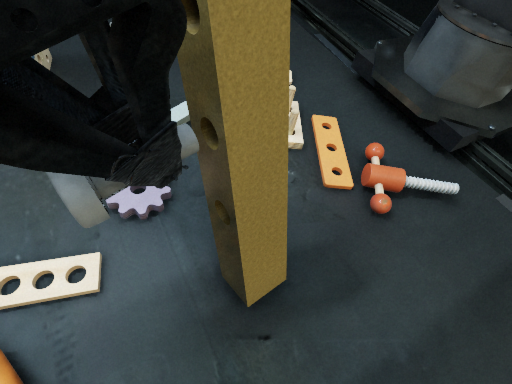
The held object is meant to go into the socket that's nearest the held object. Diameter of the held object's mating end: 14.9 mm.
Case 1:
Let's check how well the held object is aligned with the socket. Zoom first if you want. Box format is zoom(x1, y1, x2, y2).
zoom(20, 60, 250, 290)
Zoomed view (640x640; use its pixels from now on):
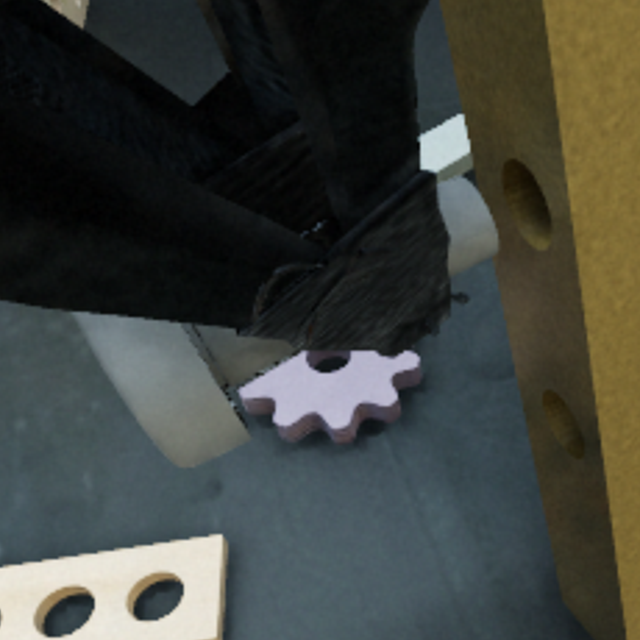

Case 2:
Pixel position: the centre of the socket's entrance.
(526, 205)

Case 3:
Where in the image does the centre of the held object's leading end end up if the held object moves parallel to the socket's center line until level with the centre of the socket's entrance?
(519, 200)

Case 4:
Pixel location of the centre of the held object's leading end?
(477, 215)

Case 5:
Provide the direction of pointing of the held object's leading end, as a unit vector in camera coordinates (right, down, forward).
[0.79, -0.46, 0.40]

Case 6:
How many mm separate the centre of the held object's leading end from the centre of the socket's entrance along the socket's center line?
8.0 mm

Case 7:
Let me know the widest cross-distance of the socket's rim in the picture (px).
97

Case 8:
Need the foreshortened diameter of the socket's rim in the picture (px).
38

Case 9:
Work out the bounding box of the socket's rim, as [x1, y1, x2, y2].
[502, 158, 552, 249]

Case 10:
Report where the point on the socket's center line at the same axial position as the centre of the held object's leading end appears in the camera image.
(483, 220)

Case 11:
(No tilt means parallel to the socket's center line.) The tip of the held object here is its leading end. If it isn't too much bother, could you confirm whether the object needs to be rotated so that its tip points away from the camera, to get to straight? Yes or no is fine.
Yes

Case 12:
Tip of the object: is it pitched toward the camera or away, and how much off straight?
Toward, 2°

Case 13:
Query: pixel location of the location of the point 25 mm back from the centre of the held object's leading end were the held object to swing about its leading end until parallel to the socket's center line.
(330, 269)

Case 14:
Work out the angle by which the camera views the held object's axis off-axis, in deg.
72
